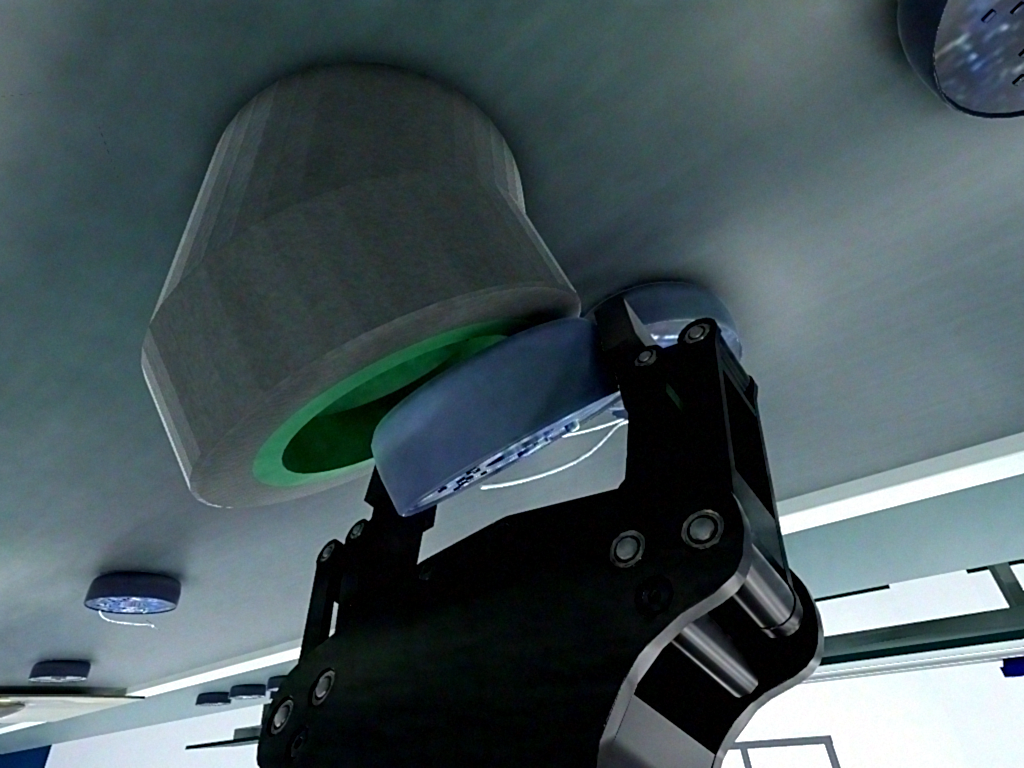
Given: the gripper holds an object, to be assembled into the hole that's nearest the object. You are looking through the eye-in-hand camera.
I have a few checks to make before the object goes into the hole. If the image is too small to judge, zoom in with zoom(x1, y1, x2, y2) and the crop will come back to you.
zoom(110, 40, 700, 630)
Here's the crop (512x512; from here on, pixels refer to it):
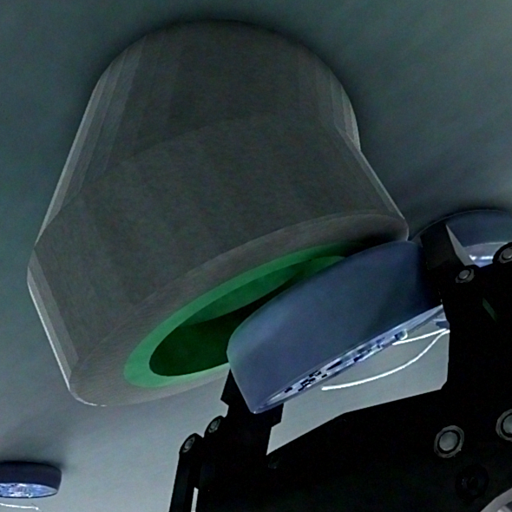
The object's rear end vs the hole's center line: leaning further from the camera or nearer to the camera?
further
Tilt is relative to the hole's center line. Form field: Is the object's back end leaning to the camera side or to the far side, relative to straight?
The back end leans 3° to the far side.
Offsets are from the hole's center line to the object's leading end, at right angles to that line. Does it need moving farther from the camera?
Yes.
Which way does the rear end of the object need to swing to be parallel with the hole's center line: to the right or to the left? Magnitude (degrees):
1° right
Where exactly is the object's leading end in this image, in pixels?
(323, 296)
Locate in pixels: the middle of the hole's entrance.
(260, 320)
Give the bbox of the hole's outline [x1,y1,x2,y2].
[148, 256, 356, 375]
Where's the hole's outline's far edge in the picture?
(278, 339)
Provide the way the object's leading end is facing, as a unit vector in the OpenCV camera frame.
[-0.48, -0.86, 0.18]
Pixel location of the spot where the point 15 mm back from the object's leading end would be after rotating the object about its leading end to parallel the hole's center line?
(349, 340)
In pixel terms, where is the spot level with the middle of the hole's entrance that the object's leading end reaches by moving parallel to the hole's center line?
(315, 282)
